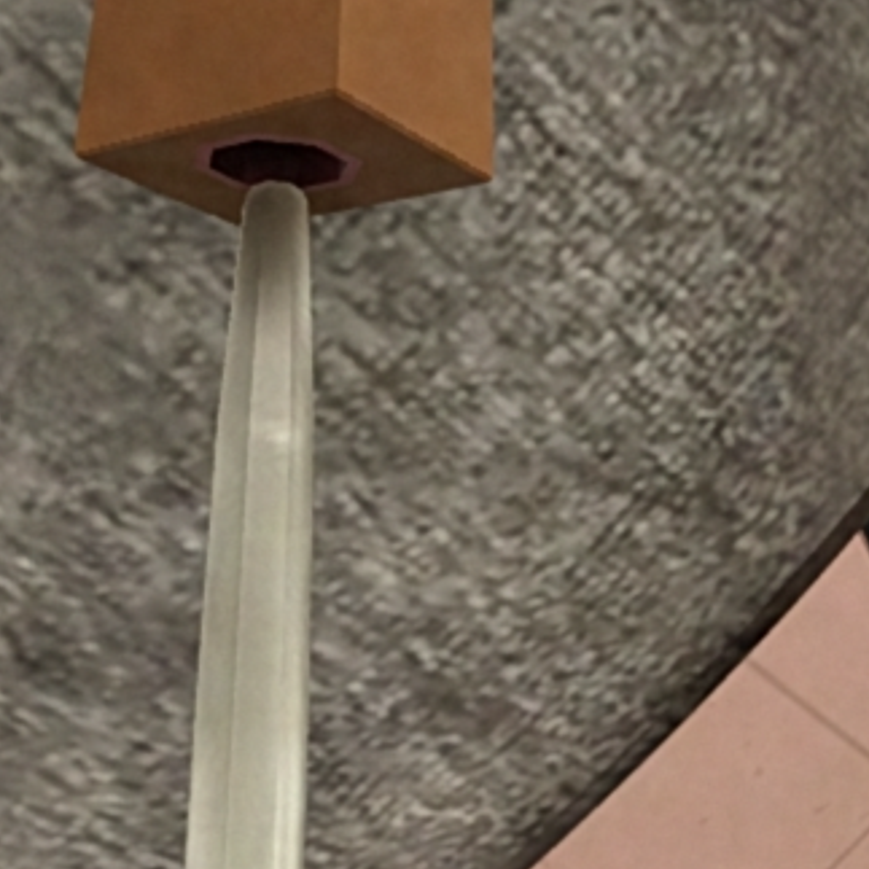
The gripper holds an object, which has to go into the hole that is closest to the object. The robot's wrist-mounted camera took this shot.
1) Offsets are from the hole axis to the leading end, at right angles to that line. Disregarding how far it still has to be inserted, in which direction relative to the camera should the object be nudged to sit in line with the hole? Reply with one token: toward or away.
toward
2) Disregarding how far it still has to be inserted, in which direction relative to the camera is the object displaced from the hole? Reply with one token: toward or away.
away
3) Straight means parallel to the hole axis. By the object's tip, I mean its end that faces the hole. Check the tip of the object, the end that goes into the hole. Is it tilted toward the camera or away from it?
Away from it
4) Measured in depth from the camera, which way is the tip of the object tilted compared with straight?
Away from the camera
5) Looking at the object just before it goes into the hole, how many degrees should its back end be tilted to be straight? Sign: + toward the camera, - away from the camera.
-10°
